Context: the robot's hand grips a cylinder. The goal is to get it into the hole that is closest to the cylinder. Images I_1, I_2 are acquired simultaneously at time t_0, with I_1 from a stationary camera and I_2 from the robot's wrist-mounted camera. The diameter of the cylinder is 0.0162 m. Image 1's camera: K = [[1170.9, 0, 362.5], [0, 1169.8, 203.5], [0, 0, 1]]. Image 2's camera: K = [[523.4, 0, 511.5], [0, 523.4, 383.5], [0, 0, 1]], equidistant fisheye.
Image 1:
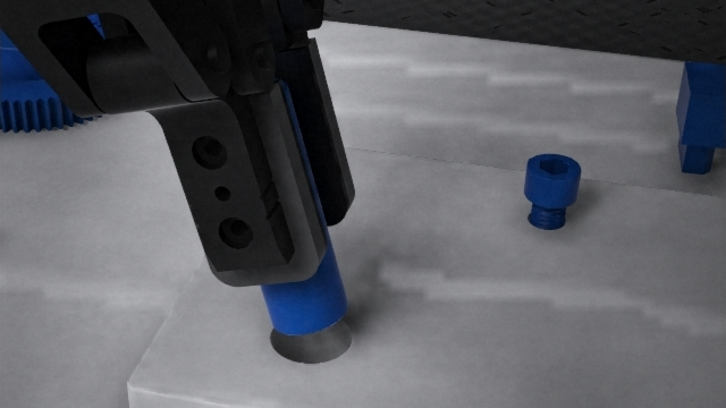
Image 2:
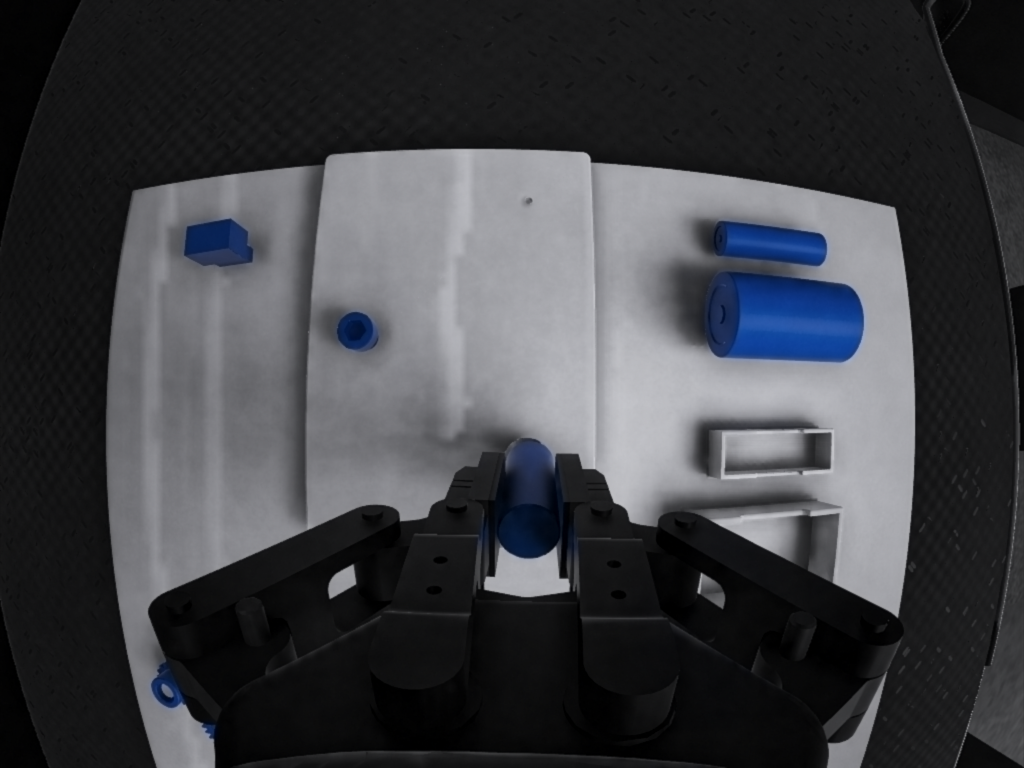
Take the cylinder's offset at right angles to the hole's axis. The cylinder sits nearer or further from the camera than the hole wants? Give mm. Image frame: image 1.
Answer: Nearer, 0.7 mm.
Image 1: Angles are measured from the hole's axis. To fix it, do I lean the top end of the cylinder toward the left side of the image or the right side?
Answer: Right side
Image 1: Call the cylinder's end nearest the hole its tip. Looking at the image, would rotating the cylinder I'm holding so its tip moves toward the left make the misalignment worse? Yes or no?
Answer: No
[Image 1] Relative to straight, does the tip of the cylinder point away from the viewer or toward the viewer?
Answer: toward
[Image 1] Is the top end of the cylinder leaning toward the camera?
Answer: No
